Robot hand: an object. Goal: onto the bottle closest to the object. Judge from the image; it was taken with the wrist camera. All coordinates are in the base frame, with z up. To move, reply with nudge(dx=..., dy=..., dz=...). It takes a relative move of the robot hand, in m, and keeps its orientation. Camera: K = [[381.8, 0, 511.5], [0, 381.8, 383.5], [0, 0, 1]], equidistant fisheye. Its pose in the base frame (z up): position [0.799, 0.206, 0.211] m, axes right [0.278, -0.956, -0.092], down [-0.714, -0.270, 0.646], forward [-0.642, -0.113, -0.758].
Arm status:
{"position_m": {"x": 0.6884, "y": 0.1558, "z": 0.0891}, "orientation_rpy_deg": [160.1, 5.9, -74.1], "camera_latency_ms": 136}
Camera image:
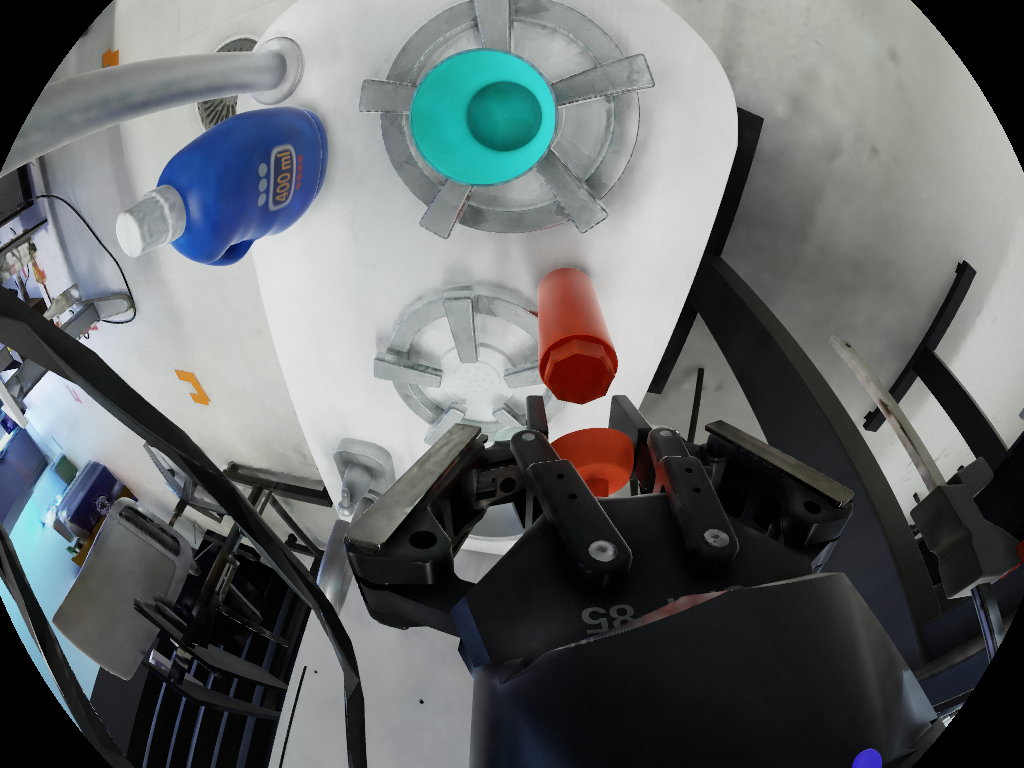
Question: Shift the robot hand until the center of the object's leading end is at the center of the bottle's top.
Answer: nudge(dx=0.0107, dy=0.0068, dz=-0.0302)

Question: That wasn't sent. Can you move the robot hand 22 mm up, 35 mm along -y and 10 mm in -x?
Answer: nudge(dx=-0.0100, dy=-0.0350, dz=0.0220)
